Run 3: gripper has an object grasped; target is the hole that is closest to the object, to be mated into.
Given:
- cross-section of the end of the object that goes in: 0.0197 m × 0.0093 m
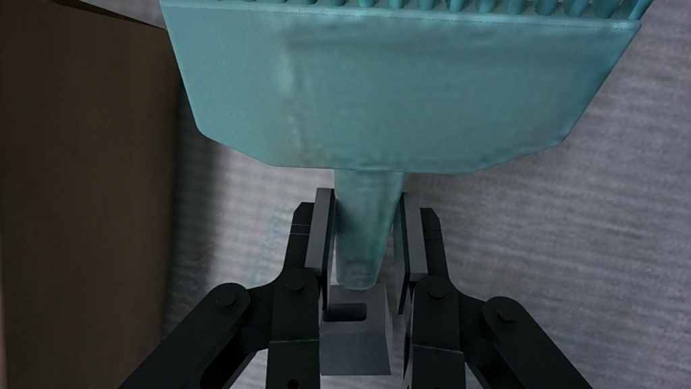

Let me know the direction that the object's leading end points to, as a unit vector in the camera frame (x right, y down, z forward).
[-0.04, 0.64, 0.77]
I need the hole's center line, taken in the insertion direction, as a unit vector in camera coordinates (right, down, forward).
[0.14, 0.77, 0.62]
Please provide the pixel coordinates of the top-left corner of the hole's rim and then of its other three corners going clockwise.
(324, 303), (367, 302), (366, 321), (321, 322)
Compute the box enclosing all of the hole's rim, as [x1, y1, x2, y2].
[321, 302, 367, 322]
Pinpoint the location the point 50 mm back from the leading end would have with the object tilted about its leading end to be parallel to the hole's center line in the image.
(340, 197)
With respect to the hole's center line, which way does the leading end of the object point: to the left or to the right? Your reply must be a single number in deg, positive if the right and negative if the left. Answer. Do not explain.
-8
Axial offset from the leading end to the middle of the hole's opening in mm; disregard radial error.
14.9 mm
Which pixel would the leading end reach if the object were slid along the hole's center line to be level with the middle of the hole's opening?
(359, 302)
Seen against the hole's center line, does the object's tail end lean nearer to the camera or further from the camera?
Nearer
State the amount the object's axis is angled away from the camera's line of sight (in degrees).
29°
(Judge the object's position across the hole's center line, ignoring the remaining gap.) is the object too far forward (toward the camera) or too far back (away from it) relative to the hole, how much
too far back, 3.6 mm
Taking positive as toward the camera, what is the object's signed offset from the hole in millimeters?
-3.6 mm
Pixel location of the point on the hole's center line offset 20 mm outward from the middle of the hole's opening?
(338, 284)
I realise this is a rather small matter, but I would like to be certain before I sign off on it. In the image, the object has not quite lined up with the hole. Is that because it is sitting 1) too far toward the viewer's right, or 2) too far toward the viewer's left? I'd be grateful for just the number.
1
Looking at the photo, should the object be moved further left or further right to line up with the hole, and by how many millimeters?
Further left, 7.7 mm
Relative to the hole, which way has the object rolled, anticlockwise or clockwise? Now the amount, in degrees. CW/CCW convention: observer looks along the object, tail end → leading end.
Anticlockwise, 1°
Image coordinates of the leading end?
(355, 282)
